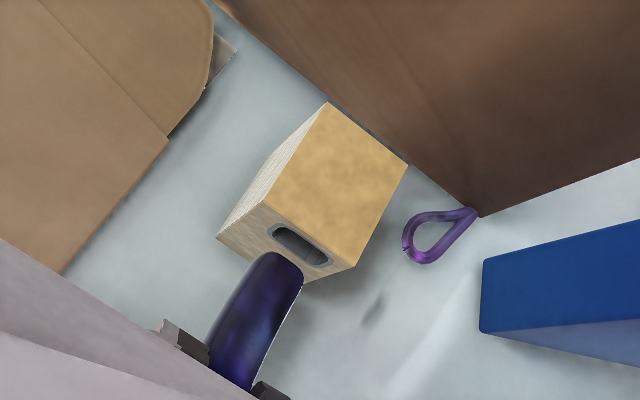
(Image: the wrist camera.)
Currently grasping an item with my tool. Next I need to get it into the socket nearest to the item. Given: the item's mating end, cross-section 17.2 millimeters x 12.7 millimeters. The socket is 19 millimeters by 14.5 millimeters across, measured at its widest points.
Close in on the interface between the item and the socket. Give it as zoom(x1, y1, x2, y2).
zoom(170, 180, 380, 390)
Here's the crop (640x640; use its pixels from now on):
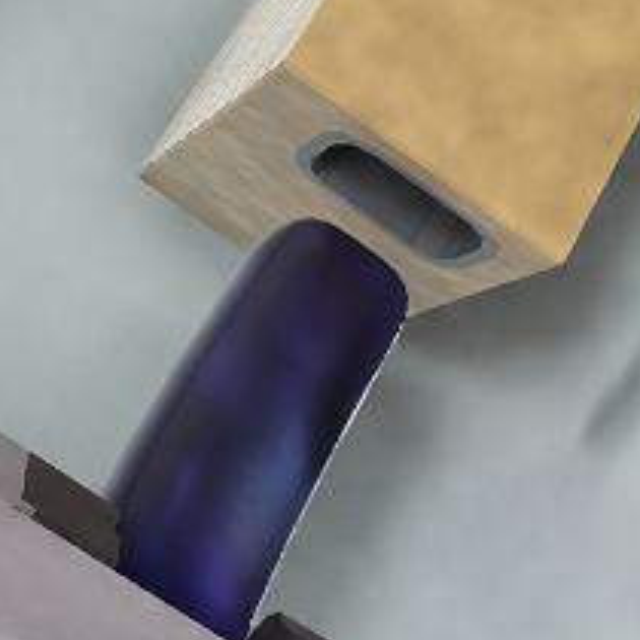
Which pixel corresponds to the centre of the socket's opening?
x=395, y=203
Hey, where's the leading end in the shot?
x=347, y=249
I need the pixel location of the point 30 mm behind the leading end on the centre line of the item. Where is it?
x=201, y=503
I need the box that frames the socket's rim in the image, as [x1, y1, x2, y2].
[310, 143, 483, 259]
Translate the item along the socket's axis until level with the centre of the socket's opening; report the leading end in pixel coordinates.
x=380, y=194
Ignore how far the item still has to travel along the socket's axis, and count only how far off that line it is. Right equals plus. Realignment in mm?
1.8 mm
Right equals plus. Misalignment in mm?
-1.8 mm
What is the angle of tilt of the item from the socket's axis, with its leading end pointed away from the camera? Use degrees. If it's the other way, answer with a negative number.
3.5
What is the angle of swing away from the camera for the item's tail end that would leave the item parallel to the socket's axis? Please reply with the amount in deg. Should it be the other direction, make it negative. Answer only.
3.5
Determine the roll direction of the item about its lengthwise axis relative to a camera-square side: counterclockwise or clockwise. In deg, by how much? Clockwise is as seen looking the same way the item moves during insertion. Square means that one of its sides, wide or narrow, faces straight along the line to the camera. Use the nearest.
Clockwise, 14.3°
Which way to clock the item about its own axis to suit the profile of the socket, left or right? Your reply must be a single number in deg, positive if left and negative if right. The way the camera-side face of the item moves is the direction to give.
0.8
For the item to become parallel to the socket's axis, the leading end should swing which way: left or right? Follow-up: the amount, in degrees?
Right, 0.7°
